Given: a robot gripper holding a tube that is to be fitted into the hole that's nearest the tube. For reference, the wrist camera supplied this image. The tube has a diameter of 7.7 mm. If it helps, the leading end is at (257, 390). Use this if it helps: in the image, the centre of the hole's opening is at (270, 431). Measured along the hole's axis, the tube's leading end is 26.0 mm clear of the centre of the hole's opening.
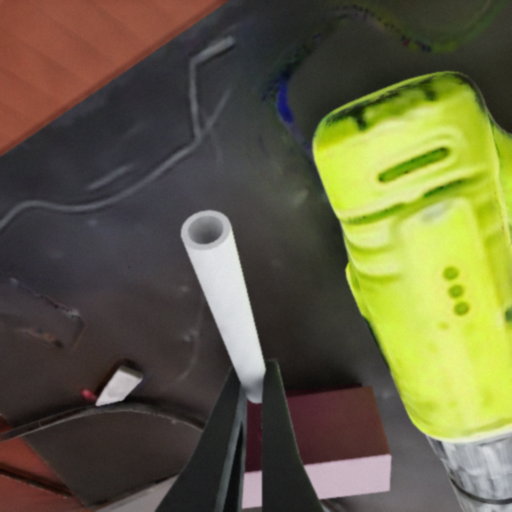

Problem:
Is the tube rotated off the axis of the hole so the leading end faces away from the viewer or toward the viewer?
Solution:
away
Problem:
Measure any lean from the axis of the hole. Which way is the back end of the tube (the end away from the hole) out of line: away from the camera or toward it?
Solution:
Toward it
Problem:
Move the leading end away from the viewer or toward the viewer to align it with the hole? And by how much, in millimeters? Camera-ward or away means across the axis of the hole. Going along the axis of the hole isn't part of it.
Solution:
toward, 0.4 mm
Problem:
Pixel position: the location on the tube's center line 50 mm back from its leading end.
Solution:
(233, 315)
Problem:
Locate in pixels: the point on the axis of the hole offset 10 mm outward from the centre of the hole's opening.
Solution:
(265, 417)
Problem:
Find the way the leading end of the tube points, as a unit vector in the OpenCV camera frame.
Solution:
[0.10, 0.57, 0.82]
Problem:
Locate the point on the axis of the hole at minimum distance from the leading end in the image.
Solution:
(257, 391)
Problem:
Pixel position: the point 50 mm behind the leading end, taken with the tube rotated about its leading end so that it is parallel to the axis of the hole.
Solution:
(217, 274)
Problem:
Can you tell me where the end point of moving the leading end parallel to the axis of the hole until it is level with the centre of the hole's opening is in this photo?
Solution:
(271, 430)
